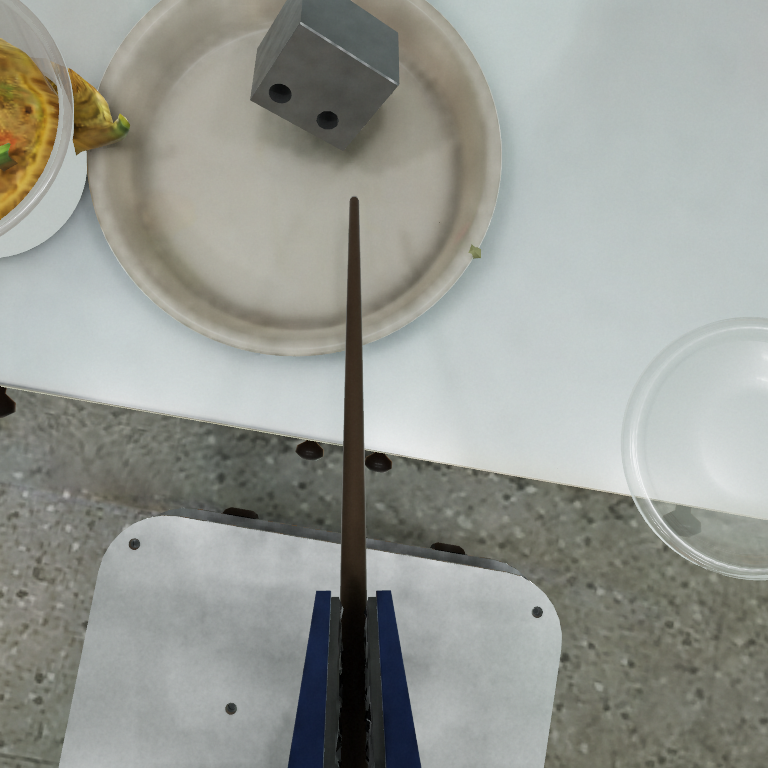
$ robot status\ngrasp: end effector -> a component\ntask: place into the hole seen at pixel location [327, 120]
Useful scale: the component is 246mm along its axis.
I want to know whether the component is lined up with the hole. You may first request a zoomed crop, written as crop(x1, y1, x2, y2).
crop(240, 70, 450, 280)
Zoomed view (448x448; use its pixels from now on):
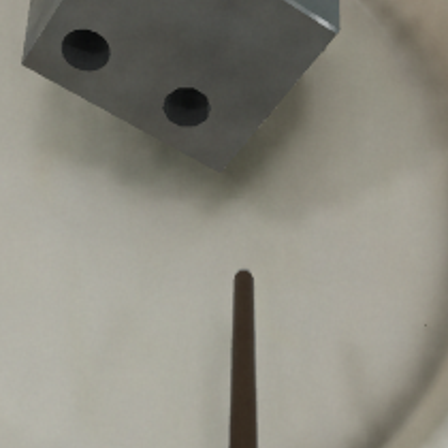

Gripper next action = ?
Swing the component's rear end 8° farther from the camera, pivoting on its leading end. Shift the component 12.6 mm left and 9.9 mm closer to the camera. Then guide it straight in.

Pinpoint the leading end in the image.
(243, 274)

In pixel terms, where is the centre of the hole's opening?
(186, 107)

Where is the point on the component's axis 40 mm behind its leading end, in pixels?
(243, 413)

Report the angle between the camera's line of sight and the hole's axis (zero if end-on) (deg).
39°

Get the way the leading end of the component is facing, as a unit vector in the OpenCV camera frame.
[-0.02, -0.79, 0.61]

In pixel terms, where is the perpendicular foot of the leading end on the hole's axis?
(180, 232)
